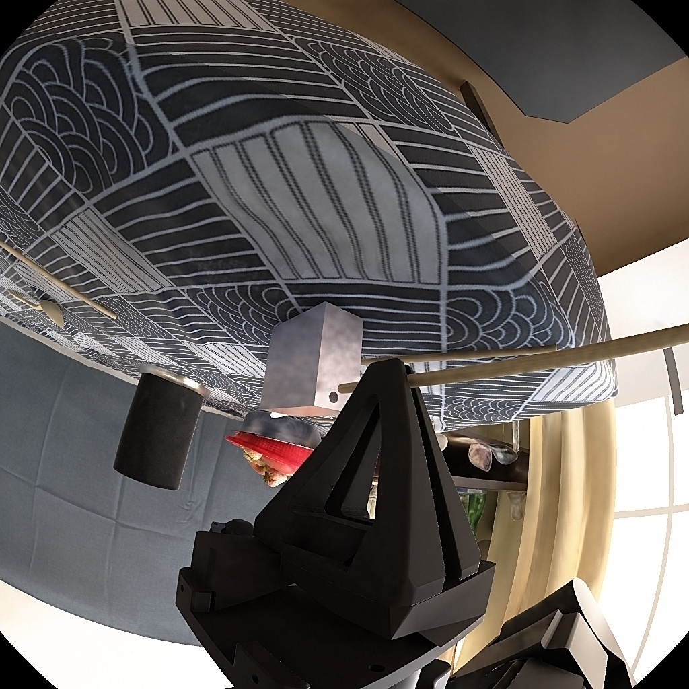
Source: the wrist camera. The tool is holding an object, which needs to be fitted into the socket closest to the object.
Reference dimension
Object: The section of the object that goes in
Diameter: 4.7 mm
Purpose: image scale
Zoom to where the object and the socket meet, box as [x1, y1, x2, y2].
[290, 340, 390, 440]
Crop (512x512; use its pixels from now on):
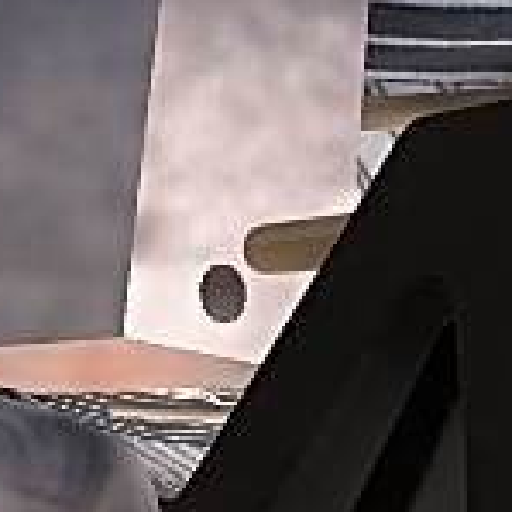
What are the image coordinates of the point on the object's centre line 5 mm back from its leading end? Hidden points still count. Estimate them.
(297, 246)
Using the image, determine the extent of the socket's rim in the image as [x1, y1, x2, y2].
[199, 263, 246, 323]
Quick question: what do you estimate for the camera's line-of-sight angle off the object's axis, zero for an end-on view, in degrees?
42
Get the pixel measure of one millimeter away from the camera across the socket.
8.6
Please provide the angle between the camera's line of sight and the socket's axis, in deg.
40
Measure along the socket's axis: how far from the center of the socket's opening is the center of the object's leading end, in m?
0.0077 m
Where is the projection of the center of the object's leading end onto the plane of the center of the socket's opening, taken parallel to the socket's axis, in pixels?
(201, 258)
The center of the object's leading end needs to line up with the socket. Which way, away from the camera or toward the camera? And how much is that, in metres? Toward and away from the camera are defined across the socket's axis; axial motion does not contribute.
0.0020 m away
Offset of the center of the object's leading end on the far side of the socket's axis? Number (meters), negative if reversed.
-0.0020
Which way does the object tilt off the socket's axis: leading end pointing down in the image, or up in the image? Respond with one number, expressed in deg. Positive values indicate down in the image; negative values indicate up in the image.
-2
